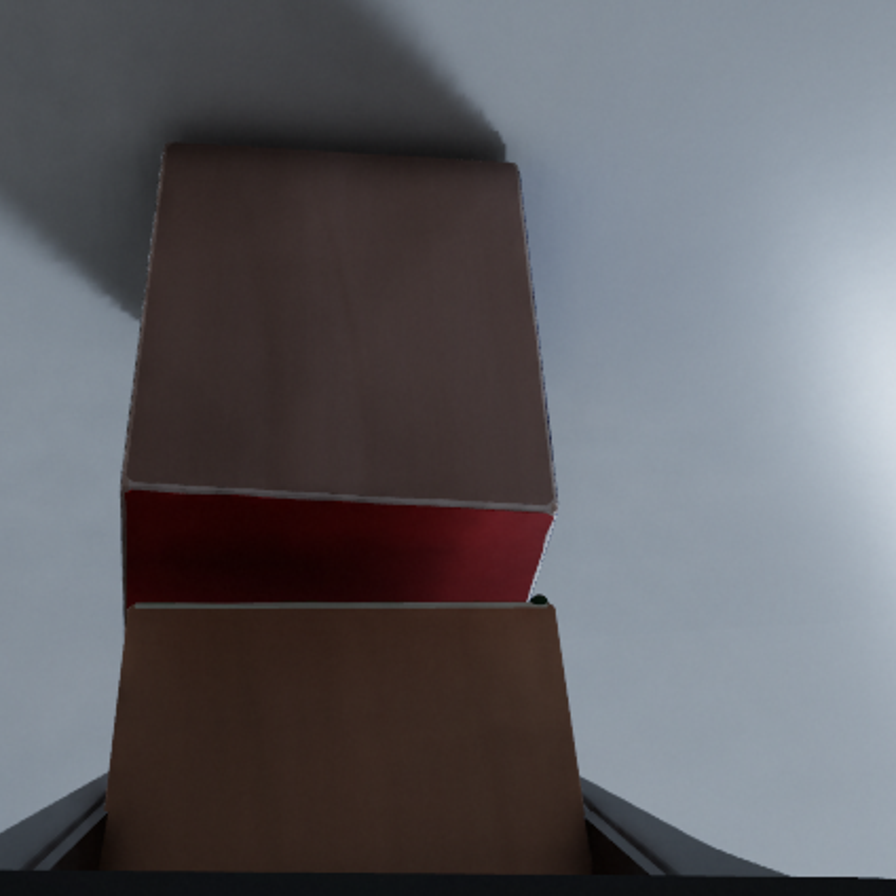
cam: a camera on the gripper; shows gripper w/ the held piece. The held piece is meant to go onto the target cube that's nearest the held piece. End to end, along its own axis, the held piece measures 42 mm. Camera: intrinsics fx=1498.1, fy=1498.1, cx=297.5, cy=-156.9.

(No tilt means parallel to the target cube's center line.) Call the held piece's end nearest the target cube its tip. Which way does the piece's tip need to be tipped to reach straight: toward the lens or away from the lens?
Toward the lens, by 8°.
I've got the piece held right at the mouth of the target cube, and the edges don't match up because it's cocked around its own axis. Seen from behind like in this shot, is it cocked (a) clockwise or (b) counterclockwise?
b
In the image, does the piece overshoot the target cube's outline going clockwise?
No.
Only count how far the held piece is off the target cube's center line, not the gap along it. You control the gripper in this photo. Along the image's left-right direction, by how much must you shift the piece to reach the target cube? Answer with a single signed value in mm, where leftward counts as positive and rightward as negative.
+1.8 mm
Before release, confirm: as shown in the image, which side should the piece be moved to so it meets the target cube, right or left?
Left
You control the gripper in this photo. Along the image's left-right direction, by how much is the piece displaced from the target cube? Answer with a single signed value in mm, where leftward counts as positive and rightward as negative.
-1.8 mm
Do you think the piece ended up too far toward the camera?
No
